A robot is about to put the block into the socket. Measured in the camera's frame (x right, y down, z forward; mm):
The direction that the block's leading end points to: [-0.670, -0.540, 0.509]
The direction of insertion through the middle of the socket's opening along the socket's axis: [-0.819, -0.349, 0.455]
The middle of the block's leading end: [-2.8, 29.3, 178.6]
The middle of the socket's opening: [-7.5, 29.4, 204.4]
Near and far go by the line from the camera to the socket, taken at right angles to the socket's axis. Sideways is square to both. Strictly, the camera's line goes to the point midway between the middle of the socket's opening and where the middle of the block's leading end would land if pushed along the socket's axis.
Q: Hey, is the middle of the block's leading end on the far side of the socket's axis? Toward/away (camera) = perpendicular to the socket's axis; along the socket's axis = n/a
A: no
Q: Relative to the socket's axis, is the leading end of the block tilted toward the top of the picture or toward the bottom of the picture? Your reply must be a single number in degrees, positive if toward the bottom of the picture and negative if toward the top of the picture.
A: -14
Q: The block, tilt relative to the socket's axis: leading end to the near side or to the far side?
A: far side
